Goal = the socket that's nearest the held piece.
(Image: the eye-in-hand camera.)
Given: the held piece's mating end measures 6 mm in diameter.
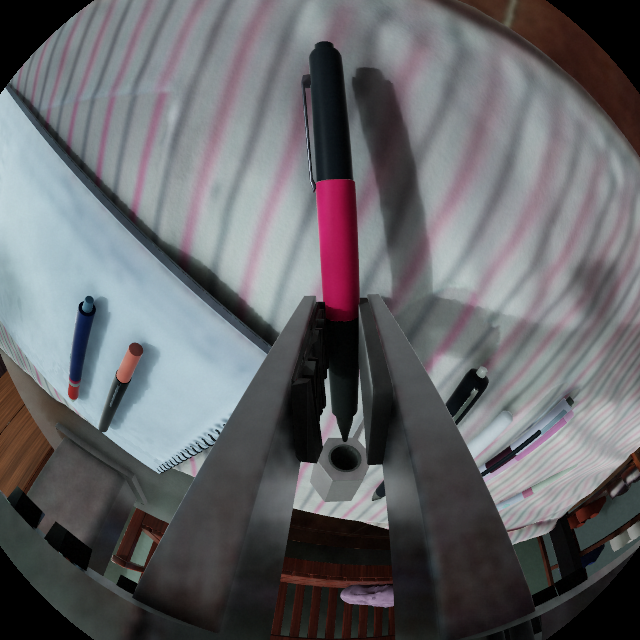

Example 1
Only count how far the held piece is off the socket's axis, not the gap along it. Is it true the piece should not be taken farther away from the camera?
Yes
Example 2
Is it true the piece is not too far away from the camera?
No
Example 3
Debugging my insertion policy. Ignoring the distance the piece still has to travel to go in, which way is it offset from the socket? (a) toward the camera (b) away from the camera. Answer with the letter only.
b
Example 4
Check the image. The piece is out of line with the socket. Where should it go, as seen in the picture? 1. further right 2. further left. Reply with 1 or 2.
1
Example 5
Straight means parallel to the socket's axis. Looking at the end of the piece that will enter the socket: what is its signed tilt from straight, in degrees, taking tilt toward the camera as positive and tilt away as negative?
5°
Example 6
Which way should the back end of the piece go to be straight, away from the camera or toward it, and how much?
Toward the camera, 5 degrees.
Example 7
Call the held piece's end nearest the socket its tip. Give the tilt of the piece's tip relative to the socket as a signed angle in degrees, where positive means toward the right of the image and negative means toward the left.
+13°
